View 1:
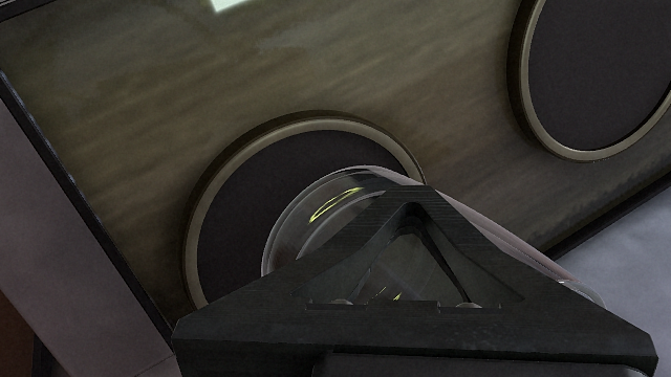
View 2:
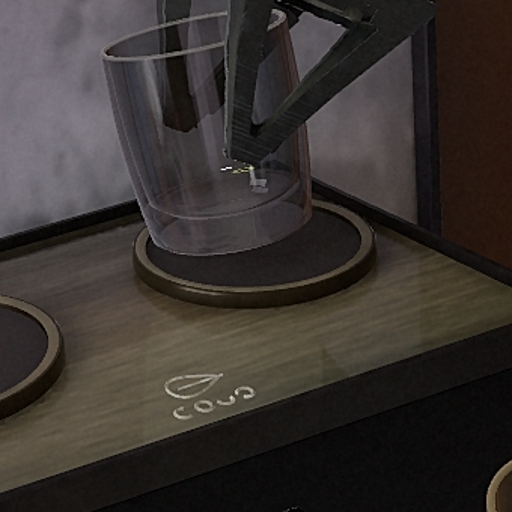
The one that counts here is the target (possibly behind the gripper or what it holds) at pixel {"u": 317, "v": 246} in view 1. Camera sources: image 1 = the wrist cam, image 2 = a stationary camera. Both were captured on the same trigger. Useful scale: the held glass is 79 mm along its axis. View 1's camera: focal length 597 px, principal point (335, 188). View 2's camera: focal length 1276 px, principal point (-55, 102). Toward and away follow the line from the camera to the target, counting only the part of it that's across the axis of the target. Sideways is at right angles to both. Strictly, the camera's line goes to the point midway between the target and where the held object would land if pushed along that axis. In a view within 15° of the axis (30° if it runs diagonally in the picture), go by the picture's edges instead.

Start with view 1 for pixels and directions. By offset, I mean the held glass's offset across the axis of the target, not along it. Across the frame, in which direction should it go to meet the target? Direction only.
left

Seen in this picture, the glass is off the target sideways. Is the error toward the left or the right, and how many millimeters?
Toward the right, 6.4 mm

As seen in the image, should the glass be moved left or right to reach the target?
Left

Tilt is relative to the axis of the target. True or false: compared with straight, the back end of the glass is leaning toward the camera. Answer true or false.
false
